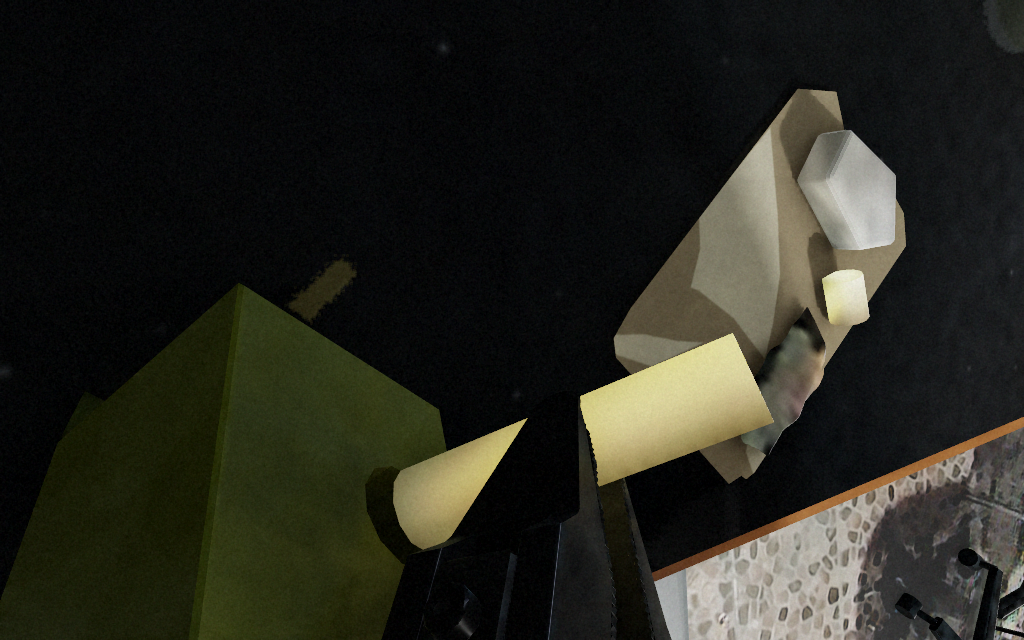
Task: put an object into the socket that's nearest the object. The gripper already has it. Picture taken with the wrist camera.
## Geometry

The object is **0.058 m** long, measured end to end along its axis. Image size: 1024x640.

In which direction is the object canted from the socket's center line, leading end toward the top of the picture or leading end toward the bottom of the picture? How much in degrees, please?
11° up

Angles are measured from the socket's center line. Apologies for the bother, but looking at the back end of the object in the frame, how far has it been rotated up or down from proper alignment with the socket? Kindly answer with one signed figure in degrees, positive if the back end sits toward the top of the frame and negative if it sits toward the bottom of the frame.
-11°

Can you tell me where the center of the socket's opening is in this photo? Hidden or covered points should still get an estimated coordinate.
(406, 516)

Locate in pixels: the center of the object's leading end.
(417, 508)

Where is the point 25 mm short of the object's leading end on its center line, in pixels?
(548, 457)

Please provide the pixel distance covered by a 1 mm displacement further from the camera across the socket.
3.3

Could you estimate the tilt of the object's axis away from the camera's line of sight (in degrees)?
60

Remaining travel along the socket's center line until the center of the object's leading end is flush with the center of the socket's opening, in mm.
3 mm

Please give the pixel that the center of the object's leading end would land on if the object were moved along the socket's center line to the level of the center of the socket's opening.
(405, 516)
